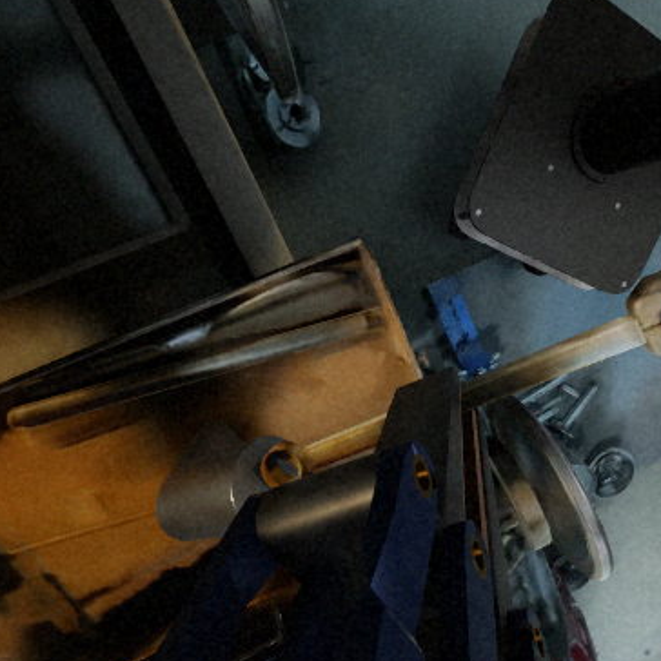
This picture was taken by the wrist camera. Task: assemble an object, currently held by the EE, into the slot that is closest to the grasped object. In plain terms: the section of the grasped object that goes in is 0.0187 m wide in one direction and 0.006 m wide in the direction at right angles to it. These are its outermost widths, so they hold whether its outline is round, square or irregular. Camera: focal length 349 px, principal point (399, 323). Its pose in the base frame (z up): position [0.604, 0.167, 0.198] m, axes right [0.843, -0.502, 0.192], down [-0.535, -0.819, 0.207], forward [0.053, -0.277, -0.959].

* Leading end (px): (268, 475)
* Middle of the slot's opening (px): (271, 480)
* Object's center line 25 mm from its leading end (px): (320, 454)
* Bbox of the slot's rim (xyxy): [251, 456, 290, 503]
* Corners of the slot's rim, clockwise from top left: (262, 456), (290, 489), (281, 503), (251, 470)
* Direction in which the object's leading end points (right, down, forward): [-0.86, 0.43, 0.28]
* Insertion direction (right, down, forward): [-0.82, 0.35, 0.45]
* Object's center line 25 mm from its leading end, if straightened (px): (314, 464)
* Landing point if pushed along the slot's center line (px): (258, 477)
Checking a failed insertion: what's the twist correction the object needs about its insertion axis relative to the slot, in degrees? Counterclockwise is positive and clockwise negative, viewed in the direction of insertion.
8.7°
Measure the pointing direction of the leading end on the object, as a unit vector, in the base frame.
[-0.94, 0.01, -0.34]
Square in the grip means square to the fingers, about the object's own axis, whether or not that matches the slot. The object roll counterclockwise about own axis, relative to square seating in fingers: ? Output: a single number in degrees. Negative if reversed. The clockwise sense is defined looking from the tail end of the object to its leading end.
-10.4
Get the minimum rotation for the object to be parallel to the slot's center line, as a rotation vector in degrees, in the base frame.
[0, -11, 0]
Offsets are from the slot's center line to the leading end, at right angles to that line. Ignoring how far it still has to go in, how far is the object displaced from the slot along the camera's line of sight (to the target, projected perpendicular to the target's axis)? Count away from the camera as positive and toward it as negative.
-6.2 mm
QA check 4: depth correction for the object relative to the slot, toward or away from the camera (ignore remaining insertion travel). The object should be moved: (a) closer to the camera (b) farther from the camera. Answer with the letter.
b
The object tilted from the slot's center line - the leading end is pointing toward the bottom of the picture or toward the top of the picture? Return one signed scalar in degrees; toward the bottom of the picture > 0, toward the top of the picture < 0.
+6.7
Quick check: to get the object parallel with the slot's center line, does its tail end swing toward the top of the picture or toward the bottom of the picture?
Down
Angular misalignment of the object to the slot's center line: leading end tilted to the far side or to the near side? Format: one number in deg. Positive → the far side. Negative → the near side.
-8.8
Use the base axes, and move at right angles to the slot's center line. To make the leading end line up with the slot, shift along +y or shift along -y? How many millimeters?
5.6 mm -y
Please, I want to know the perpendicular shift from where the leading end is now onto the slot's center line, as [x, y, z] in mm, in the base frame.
[1.8, -5.6, -3.0]
